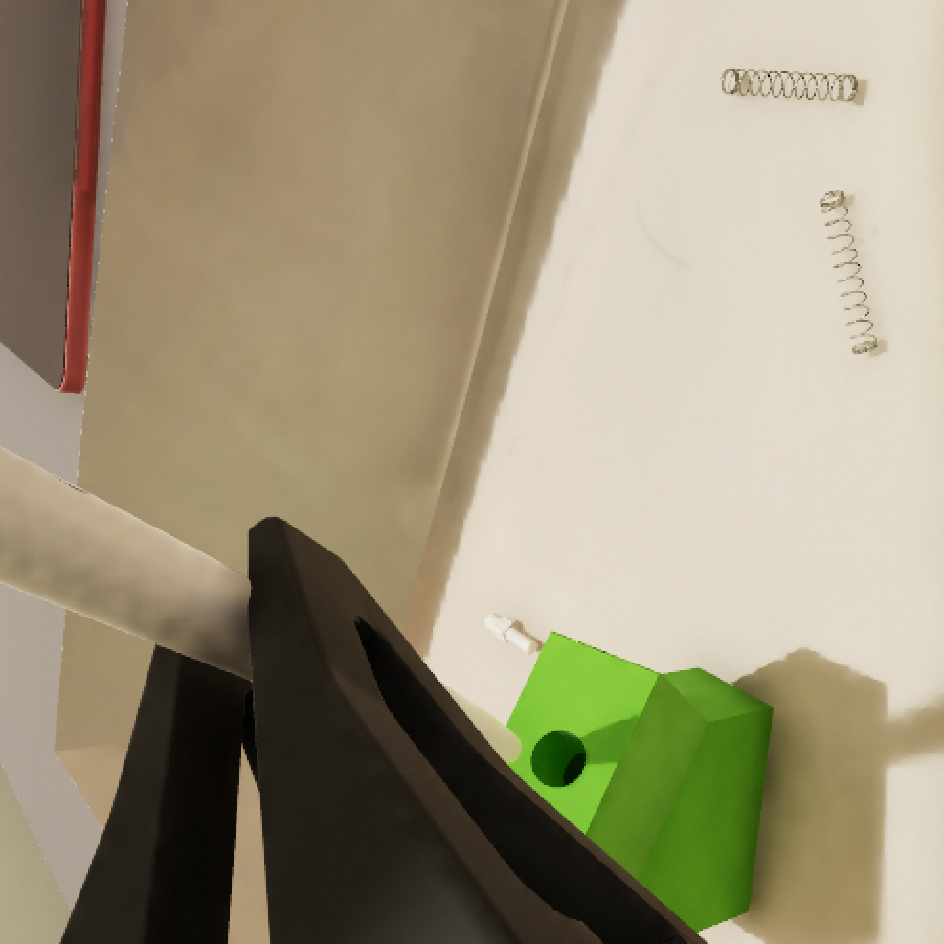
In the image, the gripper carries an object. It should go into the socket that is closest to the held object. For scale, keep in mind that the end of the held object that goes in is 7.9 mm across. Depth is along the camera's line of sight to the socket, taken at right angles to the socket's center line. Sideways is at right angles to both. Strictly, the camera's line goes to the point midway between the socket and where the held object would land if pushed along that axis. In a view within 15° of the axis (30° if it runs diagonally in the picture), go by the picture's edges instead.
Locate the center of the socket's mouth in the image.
(558, 758)
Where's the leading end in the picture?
(509, 749)
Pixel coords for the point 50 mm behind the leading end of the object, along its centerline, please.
(328, 667)
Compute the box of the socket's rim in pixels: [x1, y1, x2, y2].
[531, 730, 586, 787]
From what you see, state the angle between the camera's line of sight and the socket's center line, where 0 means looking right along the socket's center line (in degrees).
23°
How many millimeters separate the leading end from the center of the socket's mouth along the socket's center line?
9.8 mm
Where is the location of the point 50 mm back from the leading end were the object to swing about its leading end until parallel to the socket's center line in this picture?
(350, 661)
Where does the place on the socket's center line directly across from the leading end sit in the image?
(537, 746)
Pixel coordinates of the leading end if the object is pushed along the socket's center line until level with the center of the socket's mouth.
(532, 761)
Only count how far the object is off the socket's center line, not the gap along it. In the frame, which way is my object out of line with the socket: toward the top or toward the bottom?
bottom
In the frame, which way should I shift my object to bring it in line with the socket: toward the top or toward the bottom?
top
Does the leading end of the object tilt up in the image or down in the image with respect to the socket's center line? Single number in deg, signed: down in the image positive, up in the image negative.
-2
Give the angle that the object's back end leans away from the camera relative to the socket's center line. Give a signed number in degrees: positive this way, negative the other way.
3
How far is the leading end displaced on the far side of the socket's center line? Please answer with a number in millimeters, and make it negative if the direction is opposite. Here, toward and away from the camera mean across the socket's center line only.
3.9
